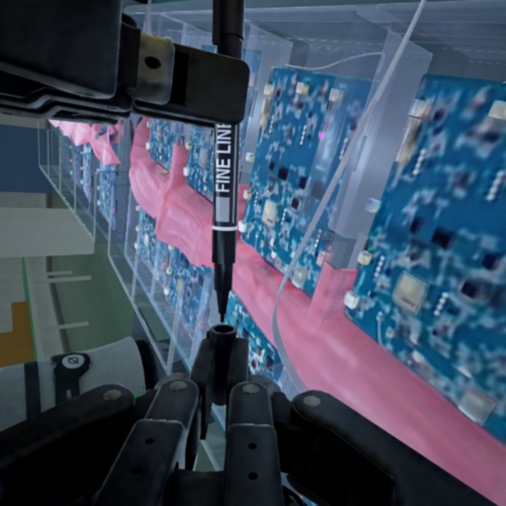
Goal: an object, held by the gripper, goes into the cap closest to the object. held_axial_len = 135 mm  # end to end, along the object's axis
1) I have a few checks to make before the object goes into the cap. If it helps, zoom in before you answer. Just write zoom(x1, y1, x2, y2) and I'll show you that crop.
zoom(180, 240, 280, 340)
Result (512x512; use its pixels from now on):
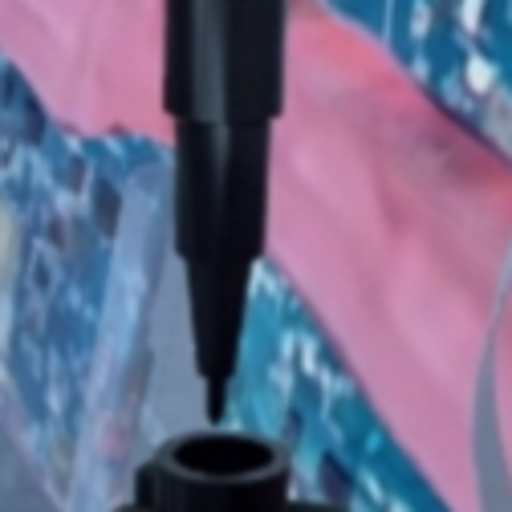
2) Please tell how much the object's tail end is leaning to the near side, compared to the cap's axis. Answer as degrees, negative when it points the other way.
0
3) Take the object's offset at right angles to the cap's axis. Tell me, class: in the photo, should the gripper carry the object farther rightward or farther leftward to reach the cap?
It should carry it farther rightward.
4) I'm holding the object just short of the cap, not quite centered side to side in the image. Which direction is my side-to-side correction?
Rightward.
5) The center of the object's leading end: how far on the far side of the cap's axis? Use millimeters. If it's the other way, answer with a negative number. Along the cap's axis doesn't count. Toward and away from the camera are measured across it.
4
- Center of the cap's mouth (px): [223, 456]
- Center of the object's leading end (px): [215, 425]
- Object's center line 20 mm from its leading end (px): [221, 189]
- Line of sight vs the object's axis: 67°
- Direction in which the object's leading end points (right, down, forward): [-0.04, 0.98, 0.21]
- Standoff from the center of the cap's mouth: 1 mm
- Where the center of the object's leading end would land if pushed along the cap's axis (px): [214, 434]
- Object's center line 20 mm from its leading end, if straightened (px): [221, 189]
